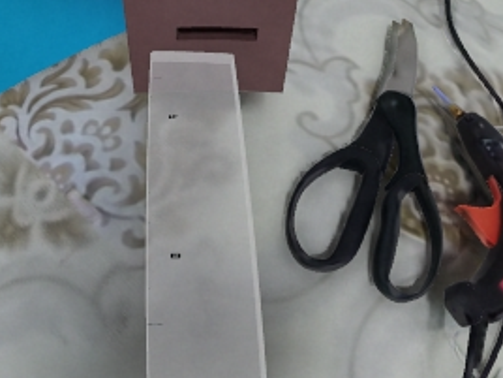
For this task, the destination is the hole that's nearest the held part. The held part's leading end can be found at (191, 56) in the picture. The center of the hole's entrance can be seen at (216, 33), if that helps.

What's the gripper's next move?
Tilt the held part's tail end 8.5 deg to the near side, pivoting on its leading end. Turn it 4.8 deg counterclockwise, as seen from its tail end. Move the held part 9.6 mm right and 3.5 mm to the near side. Then guide it straight in.
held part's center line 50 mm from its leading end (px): (196, 155)
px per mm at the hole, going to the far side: 2.1
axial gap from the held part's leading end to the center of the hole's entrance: 12.2 mm
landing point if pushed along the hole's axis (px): (191, 41)
